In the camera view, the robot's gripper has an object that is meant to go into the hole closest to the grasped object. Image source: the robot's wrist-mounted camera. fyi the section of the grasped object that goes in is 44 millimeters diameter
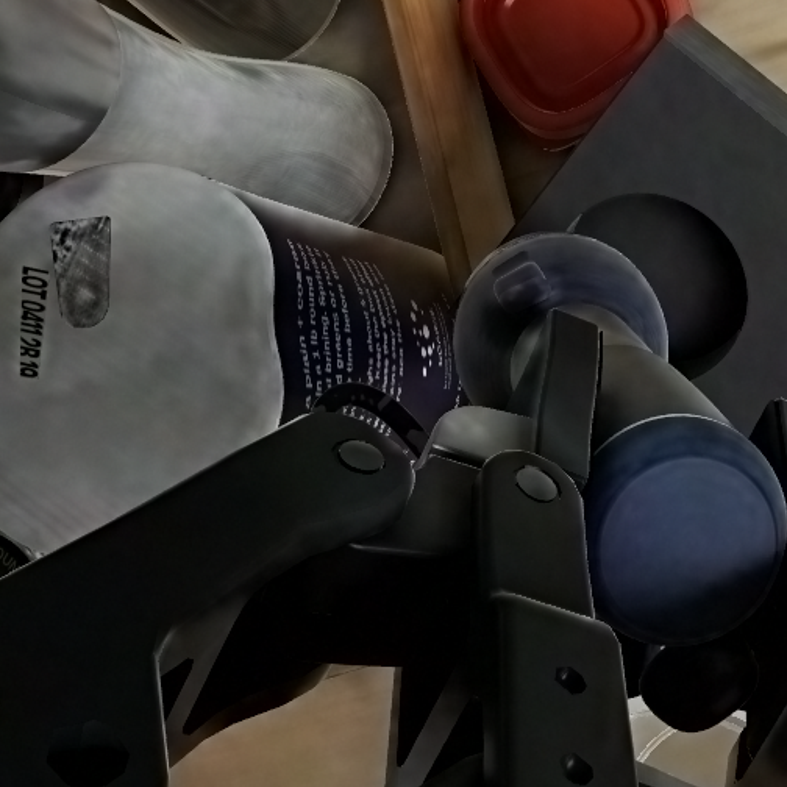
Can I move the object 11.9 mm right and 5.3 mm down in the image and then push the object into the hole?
Not yet. Swing the object's back end 22° left and 12° down in the image, pivoting on its leading end. Then make that move, and push it straight in.

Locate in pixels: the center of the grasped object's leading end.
(551, 328)

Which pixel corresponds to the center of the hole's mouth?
(647, 291)

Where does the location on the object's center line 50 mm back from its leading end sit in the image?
(578, 372)

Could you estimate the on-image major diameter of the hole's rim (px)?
203 px

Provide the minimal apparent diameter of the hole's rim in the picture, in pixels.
185 px

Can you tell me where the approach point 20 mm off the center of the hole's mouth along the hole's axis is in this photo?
(627, 320)

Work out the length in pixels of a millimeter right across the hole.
4.0

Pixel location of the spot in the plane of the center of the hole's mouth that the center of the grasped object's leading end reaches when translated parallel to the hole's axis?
(599, 267)
